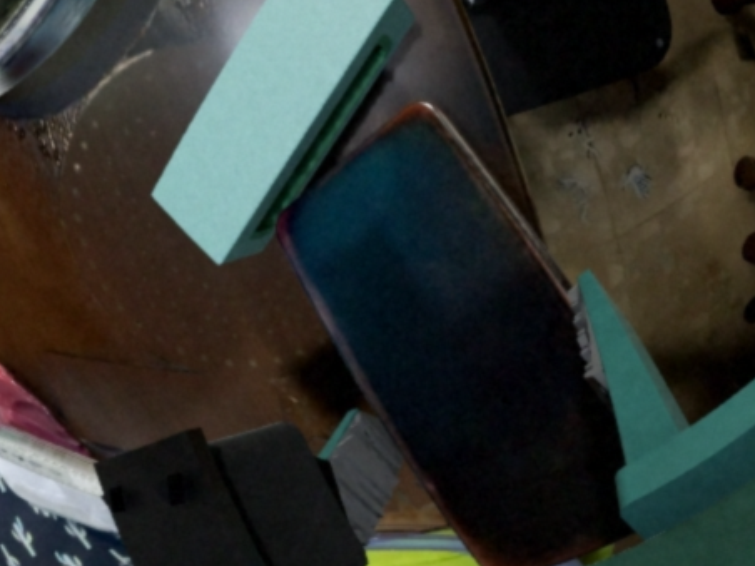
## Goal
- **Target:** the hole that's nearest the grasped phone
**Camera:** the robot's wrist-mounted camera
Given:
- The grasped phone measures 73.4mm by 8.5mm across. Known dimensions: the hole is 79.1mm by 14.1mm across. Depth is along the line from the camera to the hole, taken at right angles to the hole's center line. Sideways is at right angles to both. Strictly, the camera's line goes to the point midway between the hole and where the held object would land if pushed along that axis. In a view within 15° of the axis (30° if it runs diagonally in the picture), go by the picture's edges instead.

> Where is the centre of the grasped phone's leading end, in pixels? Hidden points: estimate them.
[344, 161]
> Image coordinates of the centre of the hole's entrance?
[320, 143]
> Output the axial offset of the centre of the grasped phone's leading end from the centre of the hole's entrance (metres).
0.012 m
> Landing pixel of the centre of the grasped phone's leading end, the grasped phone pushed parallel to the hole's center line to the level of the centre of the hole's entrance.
[318, 142]
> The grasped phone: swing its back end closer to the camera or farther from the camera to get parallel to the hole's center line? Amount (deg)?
farther, 8°
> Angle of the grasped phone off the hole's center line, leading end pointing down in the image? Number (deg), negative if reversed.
-20
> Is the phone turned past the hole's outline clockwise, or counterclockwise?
counterclockwise
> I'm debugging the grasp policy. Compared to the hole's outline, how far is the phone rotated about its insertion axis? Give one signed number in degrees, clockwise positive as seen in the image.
-4°
